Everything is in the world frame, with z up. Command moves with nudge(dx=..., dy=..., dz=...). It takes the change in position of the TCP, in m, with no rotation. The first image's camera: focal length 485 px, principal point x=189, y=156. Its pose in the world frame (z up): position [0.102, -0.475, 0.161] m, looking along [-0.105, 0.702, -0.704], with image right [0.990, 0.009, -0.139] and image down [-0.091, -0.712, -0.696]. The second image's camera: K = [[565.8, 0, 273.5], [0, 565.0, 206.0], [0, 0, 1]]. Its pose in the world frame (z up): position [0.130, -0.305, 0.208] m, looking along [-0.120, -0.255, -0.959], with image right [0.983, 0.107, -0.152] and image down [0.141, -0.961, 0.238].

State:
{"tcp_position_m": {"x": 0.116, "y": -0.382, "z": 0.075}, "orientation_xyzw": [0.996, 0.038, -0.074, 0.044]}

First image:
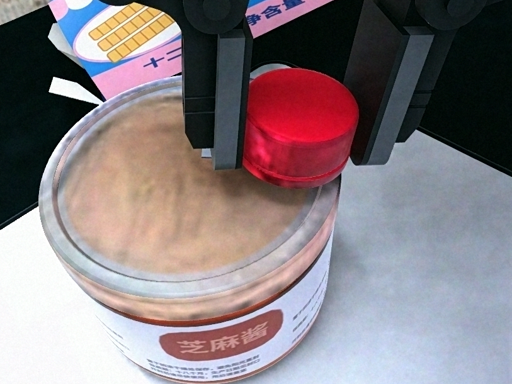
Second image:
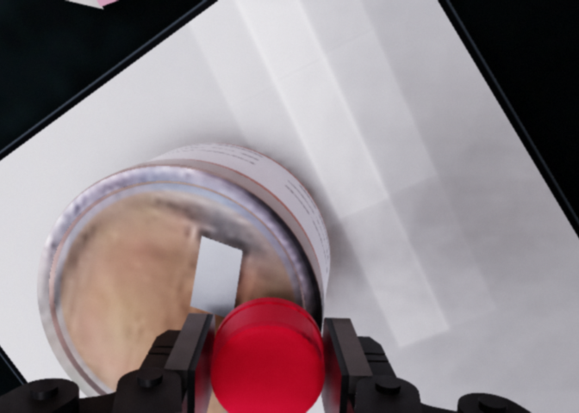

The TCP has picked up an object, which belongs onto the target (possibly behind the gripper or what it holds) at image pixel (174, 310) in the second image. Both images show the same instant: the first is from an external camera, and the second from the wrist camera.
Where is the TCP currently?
{"x": 0.116, "y": -0.382, "z": 0.075}
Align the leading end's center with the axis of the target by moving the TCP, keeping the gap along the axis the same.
nudge(dx=-0.029, dy=0.003, dz=0.000)
